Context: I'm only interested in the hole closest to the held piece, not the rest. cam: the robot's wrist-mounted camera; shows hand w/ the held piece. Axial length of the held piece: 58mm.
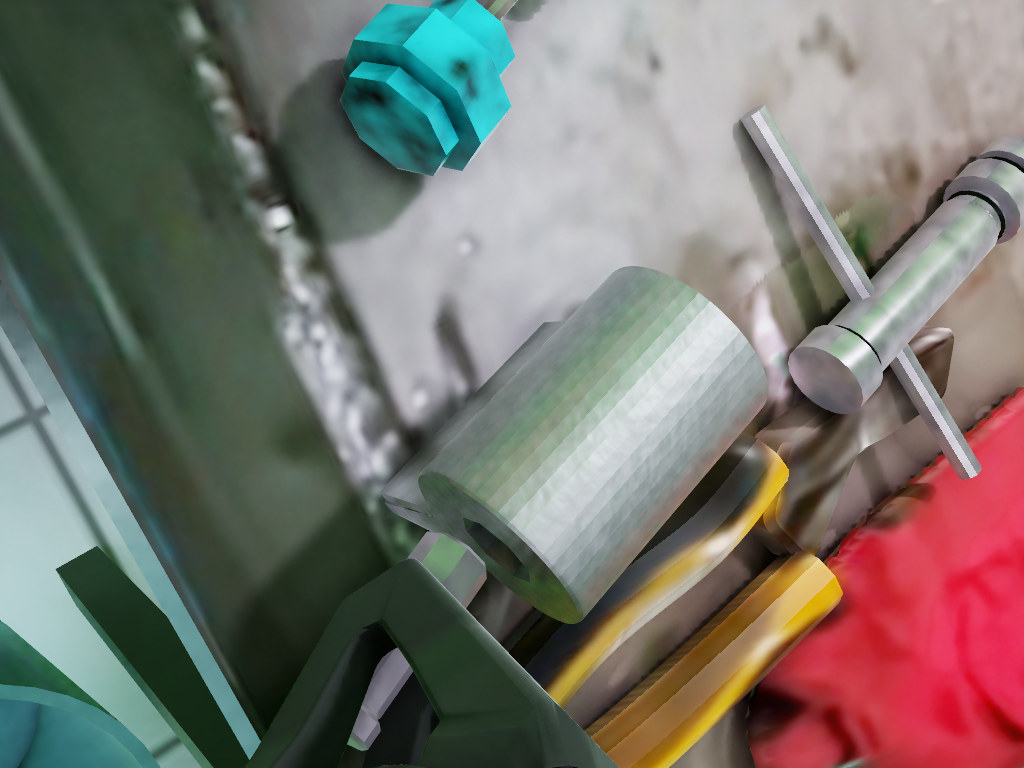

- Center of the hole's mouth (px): (496, 550)
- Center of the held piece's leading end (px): (459, 551)
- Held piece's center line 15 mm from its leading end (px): (405, 627)
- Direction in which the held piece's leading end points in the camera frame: [0.54, -0.72, 0.43]
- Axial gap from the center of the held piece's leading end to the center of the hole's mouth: 0.34 cm
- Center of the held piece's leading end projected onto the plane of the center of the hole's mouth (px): (473, 536)
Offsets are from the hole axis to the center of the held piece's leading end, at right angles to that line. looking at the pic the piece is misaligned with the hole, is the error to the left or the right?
to the left
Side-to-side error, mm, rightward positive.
-4.2 mm
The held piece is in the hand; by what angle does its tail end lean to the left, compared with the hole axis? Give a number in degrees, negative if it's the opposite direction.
-6.8
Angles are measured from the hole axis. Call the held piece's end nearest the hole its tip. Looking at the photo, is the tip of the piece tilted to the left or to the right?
To the left.
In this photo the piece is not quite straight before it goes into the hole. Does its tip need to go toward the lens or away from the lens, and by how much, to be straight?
Toward the lens, 6.3°
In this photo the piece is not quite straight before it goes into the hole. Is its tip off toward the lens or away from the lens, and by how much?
Away from the lens, 6.3°
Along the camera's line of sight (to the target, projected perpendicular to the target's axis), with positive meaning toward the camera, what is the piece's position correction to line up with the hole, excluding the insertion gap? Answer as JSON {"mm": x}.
{"mm": 4.4}
